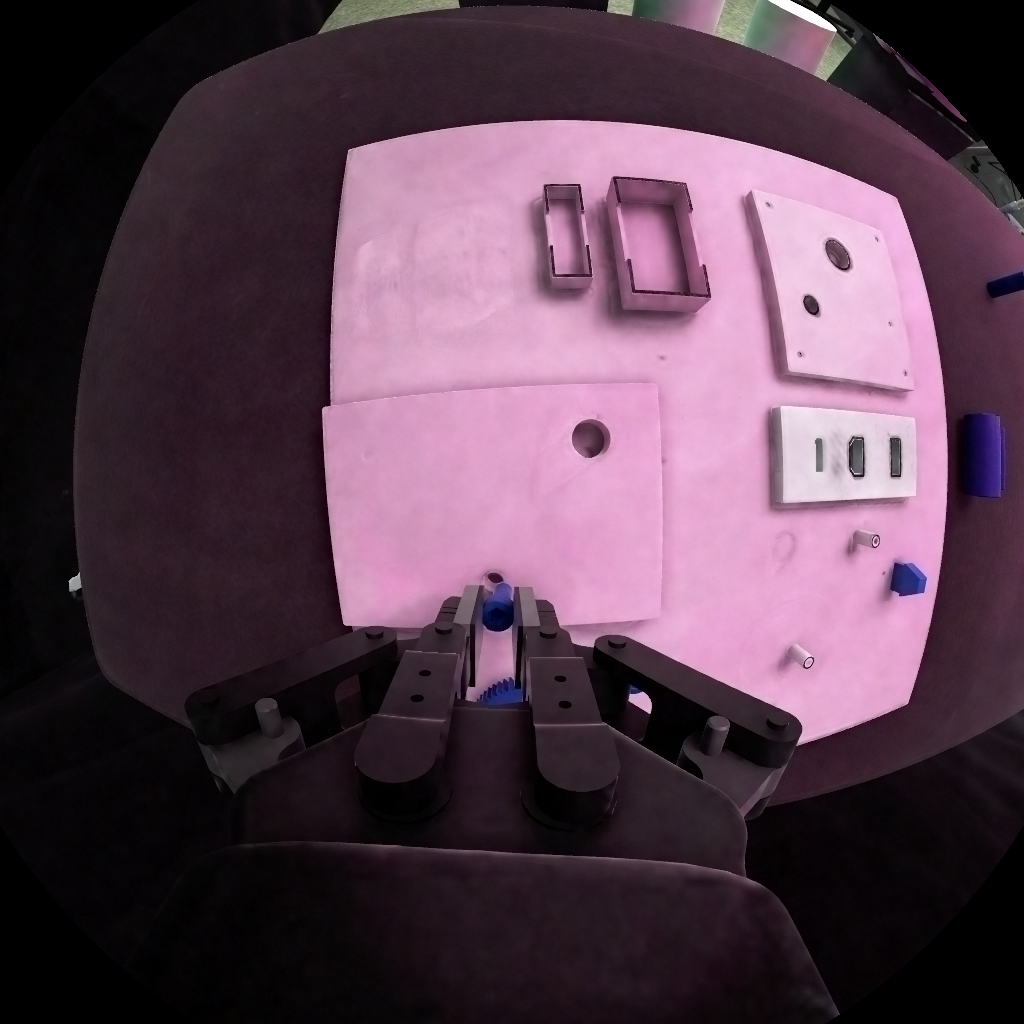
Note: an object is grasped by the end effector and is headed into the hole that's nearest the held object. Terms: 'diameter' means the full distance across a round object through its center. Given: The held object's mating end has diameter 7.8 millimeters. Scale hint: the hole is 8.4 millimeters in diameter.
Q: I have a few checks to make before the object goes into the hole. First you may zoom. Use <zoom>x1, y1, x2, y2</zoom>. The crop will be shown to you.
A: <zoom>440, 550, 540, 650</zoom>
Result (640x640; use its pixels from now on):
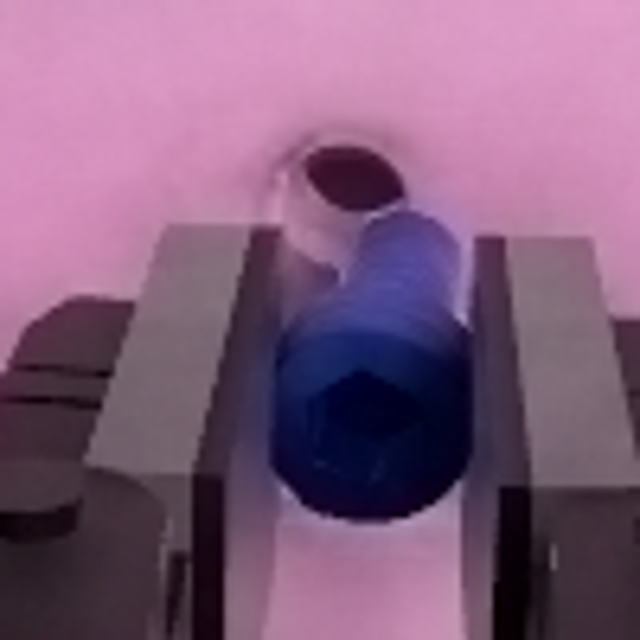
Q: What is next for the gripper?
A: Swing the object's rear end 3 degrees toward the camera, pivoting on its leading end. Shift the object 5.0 mm left and 0.9 mm toward the camera. Then push it straight in.
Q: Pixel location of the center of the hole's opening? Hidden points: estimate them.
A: (344, 207)
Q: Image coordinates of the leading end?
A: (405, 263)
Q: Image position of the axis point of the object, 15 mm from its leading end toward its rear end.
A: (384, 350)
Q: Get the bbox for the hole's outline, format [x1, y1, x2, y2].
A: [283, 147, 405, 266]
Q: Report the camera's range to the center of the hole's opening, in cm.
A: 17.9 cm
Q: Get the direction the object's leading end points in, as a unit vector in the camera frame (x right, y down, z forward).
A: [0.07, -0.17, 0.98]
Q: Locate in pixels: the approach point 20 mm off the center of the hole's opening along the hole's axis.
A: (312, 301)
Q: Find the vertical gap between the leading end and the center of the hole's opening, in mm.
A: 5.3
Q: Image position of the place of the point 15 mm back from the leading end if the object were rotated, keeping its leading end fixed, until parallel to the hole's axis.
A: (387, 340)
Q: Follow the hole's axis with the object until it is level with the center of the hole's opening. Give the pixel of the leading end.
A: (411, 239)
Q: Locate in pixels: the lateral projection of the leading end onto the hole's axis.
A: (336, 230)
